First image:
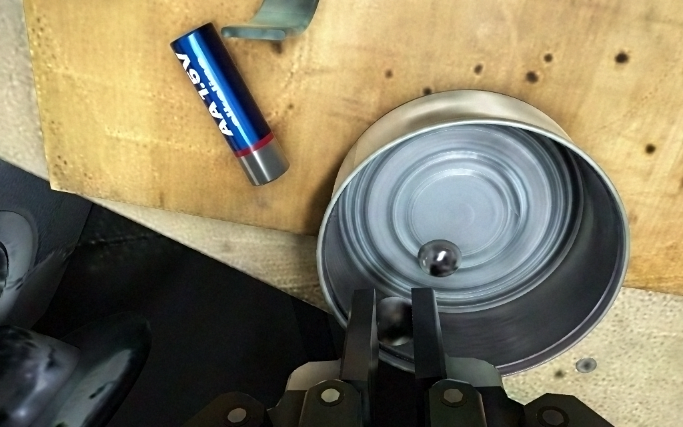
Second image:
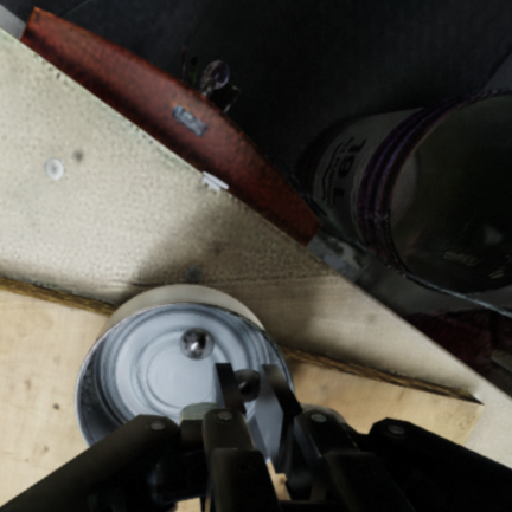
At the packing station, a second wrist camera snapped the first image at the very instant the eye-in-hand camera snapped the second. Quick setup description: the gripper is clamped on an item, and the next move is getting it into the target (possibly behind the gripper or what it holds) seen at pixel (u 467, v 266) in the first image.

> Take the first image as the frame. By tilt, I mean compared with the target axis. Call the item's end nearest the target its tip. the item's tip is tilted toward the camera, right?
no

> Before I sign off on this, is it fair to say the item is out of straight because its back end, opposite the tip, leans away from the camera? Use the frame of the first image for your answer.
No

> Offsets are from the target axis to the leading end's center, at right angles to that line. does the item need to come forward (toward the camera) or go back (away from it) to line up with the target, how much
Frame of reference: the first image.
forward, 12.4 mm
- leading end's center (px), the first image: [394, 319]
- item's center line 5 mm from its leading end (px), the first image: [393, 327]
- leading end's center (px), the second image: [243, 384]
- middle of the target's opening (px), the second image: [183, 408]
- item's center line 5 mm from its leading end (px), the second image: [245, 392]
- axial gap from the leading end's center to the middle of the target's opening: 5.6 mm
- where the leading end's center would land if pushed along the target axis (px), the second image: [241, 377]
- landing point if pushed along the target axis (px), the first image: [394, 307]
